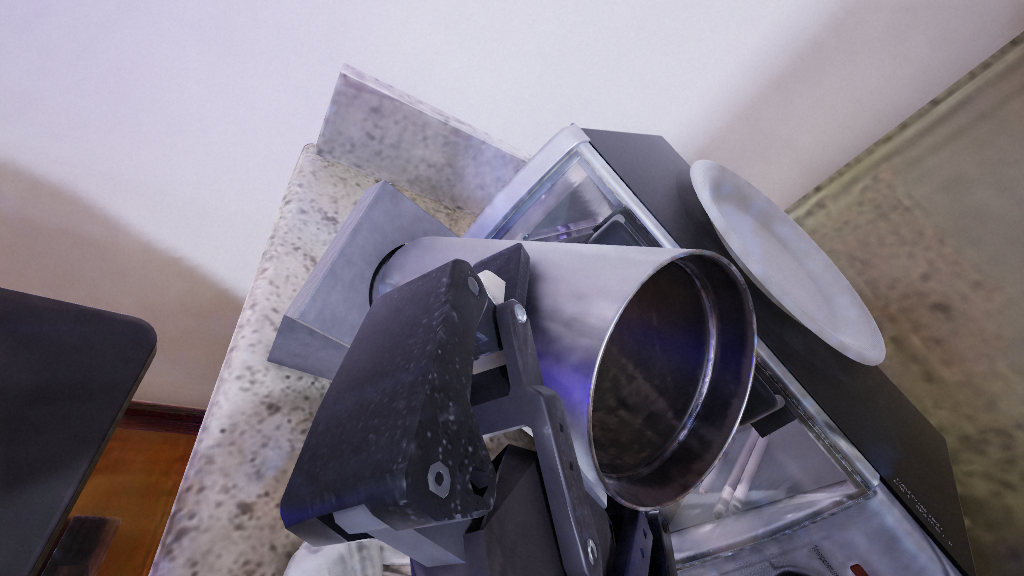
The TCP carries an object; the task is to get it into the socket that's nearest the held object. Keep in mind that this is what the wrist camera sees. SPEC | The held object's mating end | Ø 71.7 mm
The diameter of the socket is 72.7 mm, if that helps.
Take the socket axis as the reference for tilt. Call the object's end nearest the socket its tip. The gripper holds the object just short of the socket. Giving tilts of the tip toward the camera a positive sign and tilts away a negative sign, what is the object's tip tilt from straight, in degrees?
-2°
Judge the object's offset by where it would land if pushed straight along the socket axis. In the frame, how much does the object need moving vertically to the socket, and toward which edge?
3.6 mm, toward the bottom edge
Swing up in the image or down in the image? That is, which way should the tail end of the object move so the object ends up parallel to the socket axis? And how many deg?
up, 8°
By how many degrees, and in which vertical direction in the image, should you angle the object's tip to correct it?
8° down
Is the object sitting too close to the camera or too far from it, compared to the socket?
Too far
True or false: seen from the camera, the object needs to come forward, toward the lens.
True
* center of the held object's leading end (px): x=432, y=290
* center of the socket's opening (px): x=422, y=295
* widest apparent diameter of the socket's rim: 108 px
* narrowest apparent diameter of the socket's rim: 99 px
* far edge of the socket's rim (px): x=469, y=296
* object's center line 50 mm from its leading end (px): x=468, y=303
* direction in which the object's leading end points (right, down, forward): [-0.55, -0.14, 0.82]
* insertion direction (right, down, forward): [-0.60, -0.01, 0.80]
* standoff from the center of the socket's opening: 10.9 mm
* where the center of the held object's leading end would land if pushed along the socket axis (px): x=424, y=290
